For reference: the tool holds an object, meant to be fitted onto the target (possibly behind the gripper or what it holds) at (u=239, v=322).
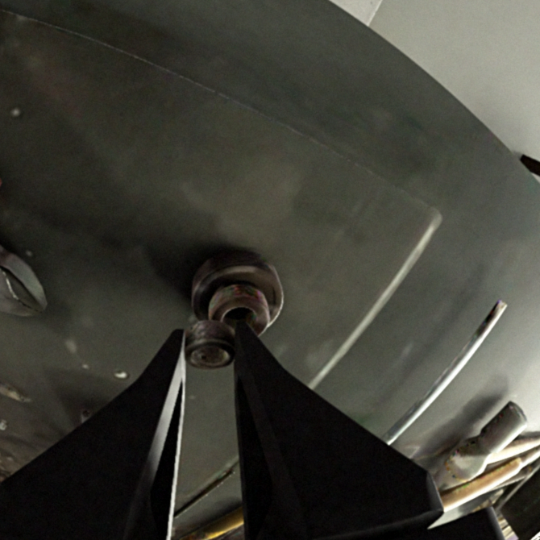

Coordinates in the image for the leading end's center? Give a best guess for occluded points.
(209, 334)

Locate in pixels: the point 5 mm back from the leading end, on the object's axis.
(209, 347)

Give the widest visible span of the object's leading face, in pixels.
52 px

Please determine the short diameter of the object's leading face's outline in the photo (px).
30 px

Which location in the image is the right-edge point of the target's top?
(270, 318)

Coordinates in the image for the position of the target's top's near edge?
(238, 297)

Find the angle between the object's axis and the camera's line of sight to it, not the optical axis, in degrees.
52.9°

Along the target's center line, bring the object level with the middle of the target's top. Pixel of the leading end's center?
(209, 330)

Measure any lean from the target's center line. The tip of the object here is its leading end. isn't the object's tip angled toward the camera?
yes

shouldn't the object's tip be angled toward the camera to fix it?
no

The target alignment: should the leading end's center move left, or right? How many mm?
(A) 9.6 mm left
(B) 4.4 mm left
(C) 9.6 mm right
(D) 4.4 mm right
C

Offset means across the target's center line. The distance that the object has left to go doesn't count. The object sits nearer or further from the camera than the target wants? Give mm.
Further, 2.3 mm.

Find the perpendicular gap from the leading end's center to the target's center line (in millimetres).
9.9 mm
